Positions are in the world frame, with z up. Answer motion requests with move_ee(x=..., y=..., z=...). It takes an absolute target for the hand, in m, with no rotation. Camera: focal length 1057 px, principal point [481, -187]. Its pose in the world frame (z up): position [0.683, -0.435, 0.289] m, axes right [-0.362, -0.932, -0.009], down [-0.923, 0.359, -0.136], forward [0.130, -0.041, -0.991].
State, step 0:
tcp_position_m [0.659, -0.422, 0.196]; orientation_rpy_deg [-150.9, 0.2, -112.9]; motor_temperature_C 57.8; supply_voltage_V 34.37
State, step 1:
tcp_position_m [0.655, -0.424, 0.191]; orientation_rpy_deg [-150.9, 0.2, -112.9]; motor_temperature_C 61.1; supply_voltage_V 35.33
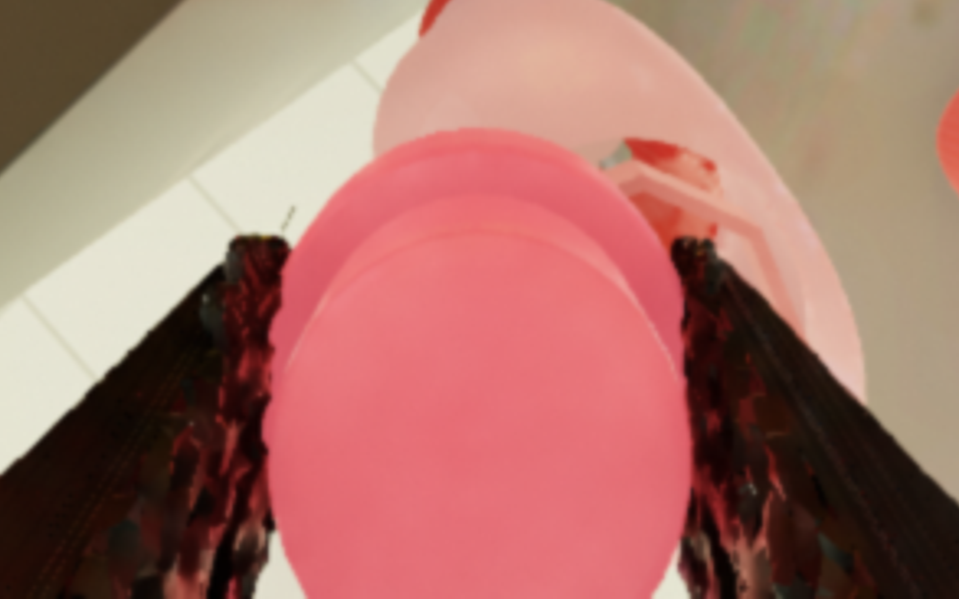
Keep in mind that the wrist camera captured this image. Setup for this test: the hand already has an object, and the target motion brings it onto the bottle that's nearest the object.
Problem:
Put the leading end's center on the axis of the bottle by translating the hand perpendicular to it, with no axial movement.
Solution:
move_ee(x=0.648, y=-0.437, z=0.191)
